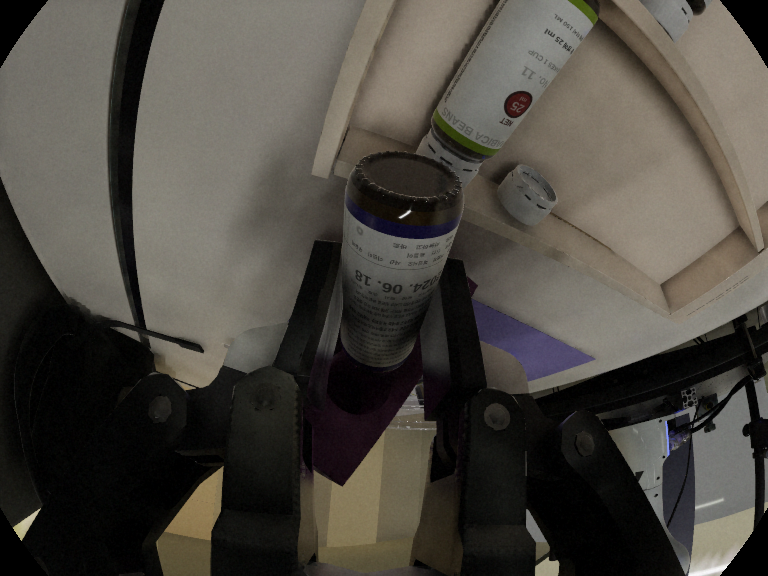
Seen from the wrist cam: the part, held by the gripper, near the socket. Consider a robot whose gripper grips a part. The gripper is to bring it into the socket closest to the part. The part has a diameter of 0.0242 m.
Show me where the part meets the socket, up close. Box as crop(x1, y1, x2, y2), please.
crop(200, 80, 600, 480)
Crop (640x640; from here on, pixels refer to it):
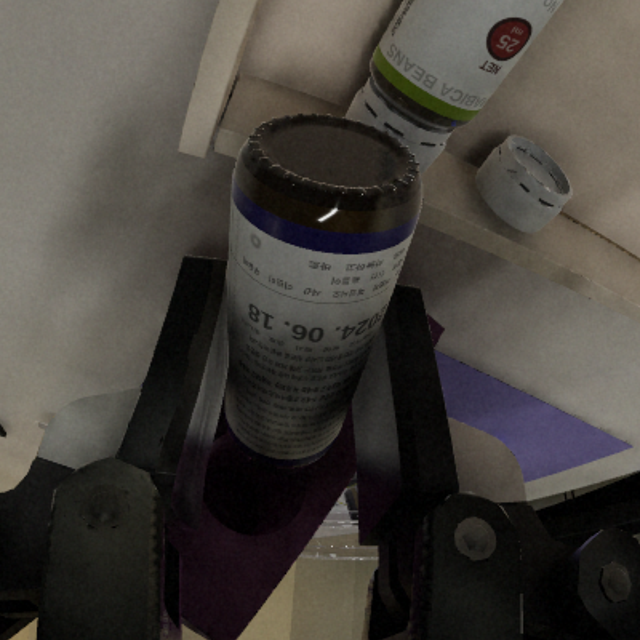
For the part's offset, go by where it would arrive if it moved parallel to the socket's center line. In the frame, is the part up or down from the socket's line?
It's up from the line in the frame.
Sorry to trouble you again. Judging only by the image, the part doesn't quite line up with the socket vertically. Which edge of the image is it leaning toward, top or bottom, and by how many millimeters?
Top, 9 mm
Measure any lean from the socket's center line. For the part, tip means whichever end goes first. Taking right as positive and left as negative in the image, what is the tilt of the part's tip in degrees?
13°
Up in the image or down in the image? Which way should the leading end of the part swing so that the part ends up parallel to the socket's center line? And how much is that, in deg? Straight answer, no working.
11° up
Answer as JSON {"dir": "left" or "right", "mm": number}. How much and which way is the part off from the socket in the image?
{"dir": "right", "mm": 4}
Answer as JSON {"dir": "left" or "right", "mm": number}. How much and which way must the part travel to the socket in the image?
{"dir": "left", "mm": 4}
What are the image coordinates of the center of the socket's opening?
[254, 480]
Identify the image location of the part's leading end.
[278, 438]
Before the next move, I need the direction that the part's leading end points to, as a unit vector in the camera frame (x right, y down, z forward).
[-0.12, 0.66, 0.75]
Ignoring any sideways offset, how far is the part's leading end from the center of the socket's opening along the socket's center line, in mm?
5 mm
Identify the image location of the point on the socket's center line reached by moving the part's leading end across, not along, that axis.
[259, 476]
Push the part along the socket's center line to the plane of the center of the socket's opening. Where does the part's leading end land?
[272, 444]
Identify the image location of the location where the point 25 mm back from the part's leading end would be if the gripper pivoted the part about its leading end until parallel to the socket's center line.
[321, 397]
